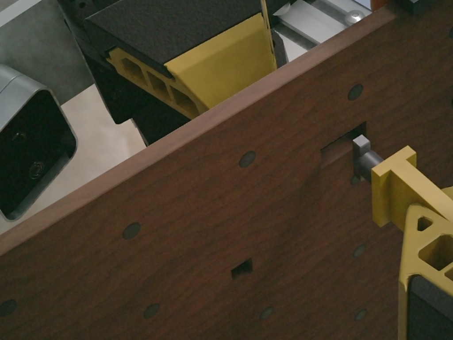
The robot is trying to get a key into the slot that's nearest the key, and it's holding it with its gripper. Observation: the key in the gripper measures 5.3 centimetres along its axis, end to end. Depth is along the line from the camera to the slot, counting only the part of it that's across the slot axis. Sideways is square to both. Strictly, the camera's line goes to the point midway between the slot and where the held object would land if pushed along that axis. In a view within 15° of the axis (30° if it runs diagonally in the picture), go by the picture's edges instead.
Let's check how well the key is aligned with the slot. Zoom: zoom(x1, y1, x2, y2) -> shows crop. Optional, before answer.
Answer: zoom(280, 100, 430, 250)
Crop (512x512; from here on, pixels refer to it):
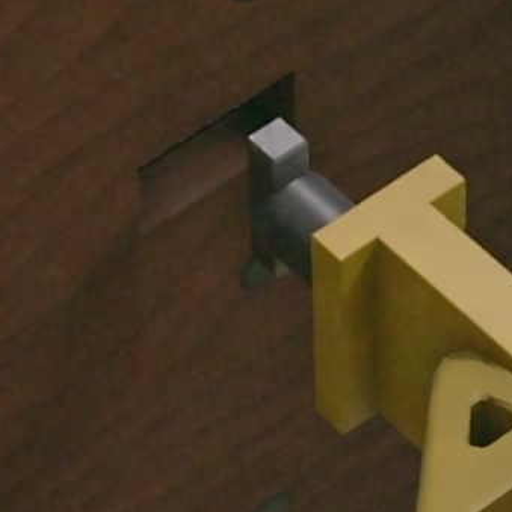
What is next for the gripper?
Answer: Shift the key 0.6 mm down in the image and 2.7 mm farther from the camera. Then slide it straight in.
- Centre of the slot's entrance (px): [217, 152]
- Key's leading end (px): [264, 185]
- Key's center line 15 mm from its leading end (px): [375, 284]
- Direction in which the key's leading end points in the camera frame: [-0.58, -0.58, 0.57]
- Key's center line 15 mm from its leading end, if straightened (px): [375, 286]
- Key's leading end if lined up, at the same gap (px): [271, 201]
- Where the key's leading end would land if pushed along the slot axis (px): [210, 136]
